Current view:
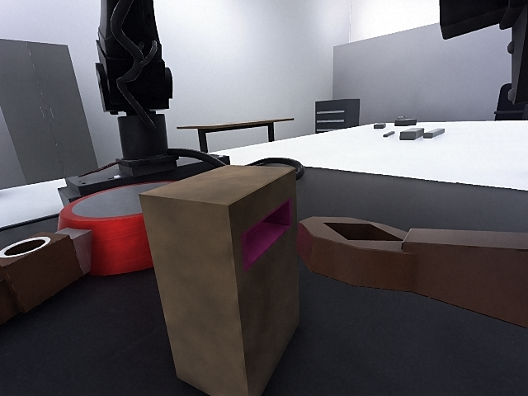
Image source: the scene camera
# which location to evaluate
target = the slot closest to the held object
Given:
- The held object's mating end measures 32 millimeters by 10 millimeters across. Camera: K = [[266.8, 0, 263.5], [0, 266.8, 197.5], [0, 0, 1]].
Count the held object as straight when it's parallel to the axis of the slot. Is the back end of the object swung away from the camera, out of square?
No
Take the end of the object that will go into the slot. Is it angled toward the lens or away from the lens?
Away from the lens
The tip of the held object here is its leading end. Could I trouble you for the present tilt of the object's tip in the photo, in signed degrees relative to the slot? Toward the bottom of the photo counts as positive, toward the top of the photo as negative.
-5°
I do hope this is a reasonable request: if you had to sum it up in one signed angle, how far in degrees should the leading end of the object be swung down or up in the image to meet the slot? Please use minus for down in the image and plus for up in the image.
-5°
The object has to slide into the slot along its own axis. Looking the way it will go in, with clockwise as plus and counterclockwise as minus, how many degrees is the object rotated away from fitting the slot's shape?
+11°
